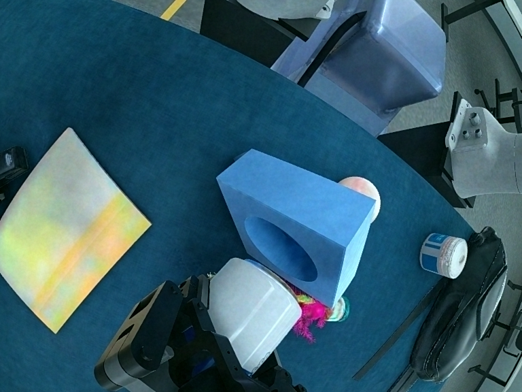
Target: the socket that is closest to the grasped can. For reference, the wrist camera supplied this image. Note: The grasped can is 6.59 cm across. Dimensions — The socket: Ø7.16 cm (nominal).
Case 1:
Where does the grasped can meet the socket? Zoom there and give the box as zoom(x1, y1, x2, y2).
zoom(170, 150, 360, 340)
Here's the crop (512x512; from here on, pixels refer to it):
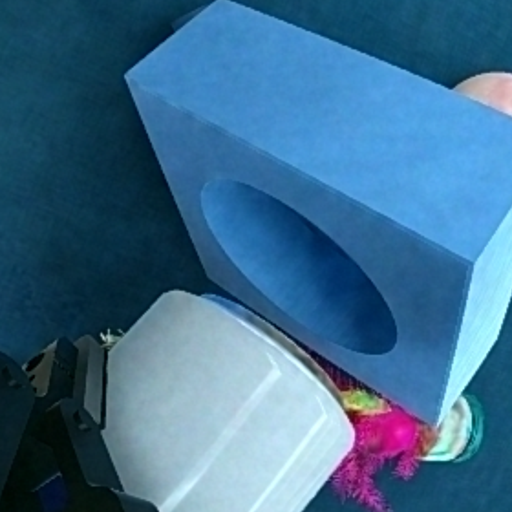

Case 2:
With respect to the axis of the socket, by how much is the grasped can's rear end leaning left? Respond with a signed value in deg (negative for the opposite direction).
-2

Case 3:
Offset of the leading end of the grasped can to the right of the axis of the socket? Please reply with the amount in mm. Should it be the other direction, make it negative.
+10.4

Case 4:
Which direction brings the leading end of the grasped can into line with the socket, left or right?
Left

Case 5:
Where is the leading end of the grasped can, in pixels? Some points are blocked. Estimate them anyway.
(271, 353)

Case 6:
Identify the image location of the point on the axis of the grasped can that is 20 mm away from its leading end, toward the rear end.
(225, 408)

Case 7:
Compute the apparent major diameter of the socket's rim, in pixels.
248 px

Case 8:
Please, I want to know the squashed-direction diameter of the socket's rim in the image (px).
86 px

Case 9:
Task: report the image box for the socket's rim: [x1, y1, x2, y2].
[201, 179, 397, 354]

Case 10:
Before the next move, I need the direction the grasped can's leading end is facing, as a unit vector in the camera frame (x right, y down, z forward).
[0.63, -0.64, 0.44]

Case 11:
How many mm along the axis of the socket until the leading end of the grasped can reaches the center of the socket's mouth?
22.5 mm

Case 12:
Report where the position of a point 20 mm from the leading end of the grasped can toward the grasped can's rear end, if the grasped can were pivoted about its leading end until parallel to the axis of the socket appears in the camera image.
(223, 407)

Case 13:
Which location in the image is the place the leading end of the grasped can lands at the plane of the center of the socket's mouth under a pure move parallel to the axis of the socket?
(321, 295)

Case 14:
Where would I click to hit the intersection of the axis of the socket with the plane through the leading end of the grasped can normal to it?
(242, 329)
